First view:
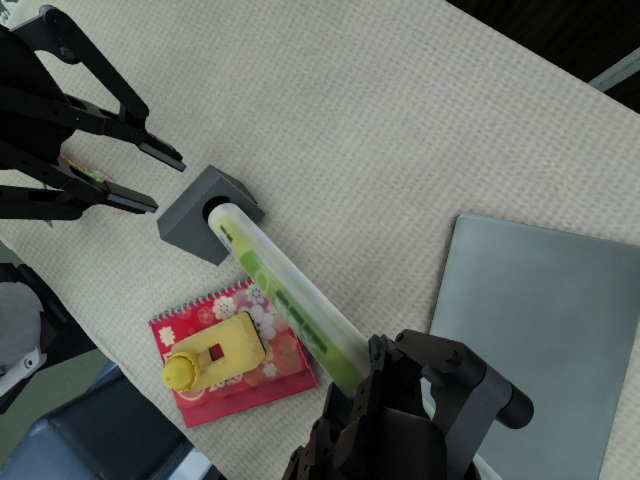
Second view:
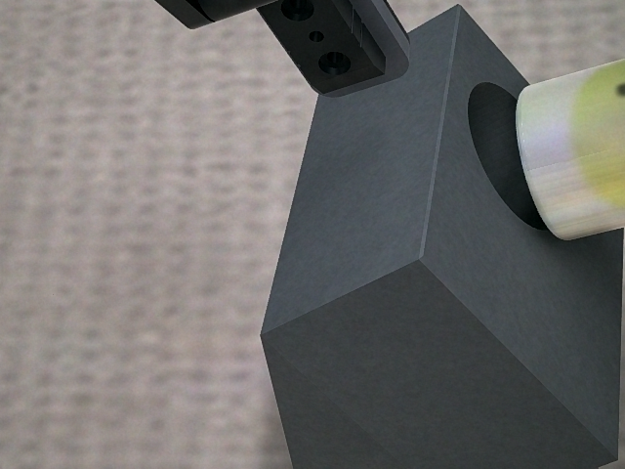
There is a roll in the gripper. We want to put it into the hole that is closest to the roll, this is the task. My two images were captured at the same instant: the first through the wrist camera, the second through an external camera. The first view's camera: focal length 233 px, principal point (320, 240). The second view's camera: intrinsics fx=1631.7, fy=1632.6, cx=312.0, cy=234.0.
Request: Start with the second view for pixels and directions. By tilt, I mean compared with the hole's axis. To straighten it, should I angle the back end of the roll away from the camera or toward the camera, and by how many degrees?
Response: Toward the camera, 8 degrees
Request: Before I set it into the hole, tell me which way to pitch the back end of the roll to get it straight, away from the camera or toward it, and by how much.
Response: Toward the camera by 8°
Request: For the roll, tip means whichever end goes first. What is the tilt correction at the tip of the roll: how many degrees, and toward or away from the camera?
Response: 8° away from the camera
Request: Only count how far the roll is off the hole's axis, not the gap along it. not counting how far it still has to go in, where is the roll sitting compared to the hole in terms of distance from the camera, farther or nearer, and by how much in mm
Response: farther, 1.3 mm
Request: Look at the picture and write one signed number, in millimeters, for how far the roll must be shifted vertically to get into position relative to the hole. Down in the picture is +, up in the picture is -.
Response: -4.7 mm
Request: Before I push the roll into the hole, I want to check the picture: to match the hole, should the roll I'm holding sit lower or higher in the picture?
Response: higher
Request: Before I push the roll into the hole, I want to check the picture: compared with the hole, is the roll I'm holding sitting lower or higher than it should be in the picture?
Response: lower
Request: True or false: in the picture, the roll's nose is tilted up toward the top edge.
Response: True
